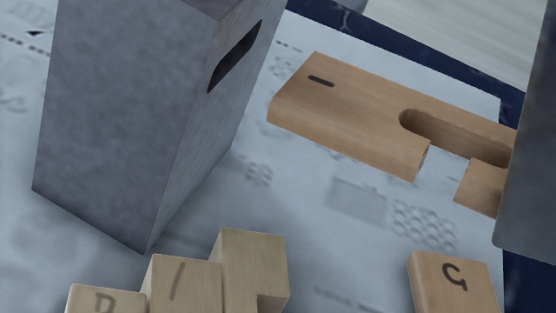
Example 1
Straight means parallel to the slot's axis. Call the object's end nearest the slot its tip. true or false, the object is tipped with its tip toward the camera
false
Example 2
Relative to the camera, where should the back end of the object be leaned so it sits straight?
Away from the camera
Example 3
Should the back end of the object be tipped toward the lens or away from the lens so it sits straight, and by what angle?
Away from the lens, 8°
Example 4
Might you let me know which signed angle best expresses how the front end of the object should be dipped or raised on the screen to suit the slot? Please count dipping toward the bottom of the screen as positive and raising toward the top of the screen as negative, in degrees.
-6°
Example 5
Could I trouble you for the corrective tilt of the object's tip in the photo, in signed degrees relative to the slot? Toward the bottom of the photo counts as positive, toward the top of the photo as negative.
-6°
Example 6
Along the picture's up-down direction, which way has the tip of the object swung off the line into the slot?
Downward
